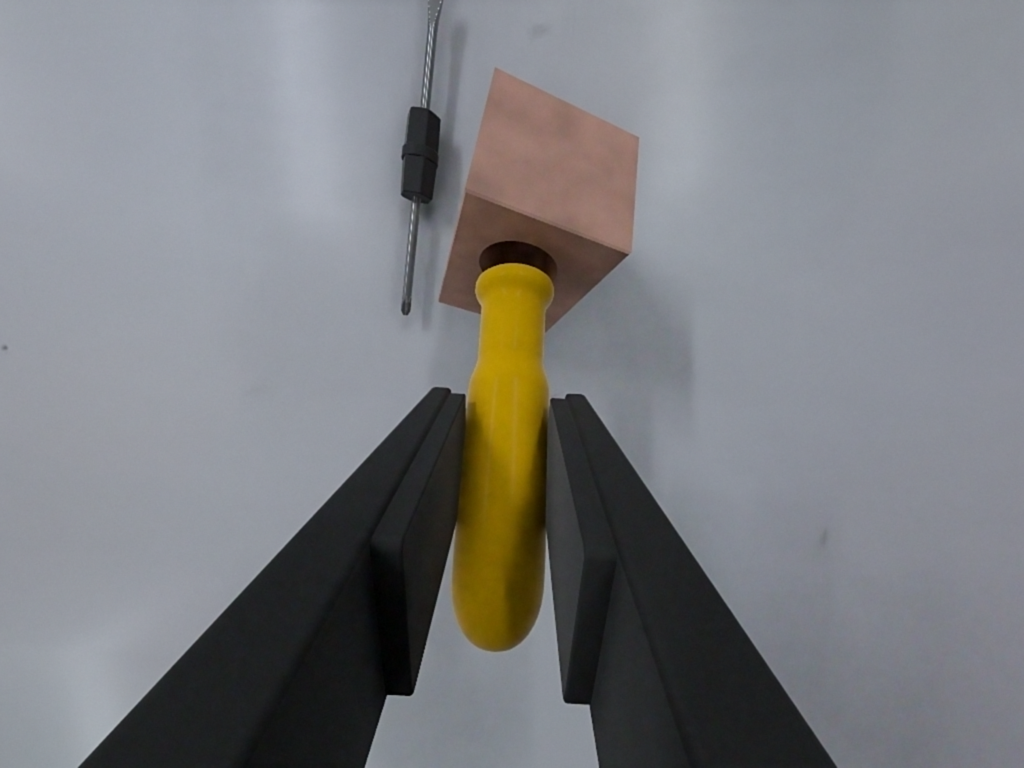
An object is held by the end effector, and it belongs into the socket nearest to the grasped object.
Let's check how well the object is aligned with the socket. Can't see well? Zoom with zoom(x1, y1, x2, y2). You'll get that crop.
zoom(260, 228, 800, 768)
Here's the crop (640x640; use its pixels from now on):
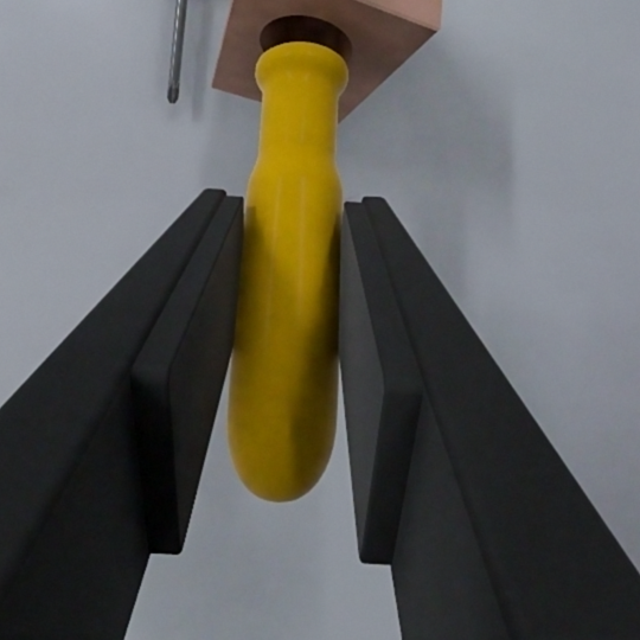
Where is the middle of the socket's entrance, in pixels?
(305, 47)
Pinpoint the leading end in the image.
(302, 67)
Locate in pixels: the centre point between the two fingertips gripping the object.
(291, 255)
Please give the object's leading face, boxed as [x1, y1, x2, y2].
[256, 38, 347, 91]
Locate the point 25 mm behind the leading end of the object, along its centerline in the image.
(295, 180)
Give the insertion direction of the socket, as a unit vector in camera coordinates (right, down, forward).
[0.15, -0.94, 0.29]
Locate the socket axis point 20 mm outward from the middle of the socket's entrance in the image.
(291, 131)
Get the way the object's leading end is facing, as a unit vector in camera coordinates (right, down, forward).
[0.05, -0.95, 0.30]
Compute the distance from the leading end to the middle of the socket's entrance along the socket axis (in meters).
0.0061
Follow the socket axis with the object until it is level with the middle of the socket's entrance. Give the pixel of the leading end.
(306, 42)
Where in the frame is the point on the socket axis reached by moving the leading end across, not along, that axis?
(301, 71)
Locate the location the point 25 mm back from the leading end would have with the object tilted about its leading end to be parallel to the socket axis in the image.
(282, 179)
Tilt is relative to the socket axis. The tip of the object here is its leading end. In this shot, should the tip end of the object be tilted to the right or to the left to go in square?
It should be tilted to the right.
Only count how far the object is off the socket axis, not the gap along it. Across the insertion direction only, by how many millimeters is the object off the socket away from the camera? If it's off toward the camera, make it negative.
-1.8 mm
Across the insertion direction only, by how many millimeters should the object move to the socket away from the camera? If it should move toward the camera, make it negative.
+1.8 mm
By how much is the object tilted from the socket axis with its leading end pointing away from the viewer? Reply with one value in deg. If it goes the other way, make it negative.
0.8
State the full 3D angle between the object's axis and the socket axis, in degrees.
5.9
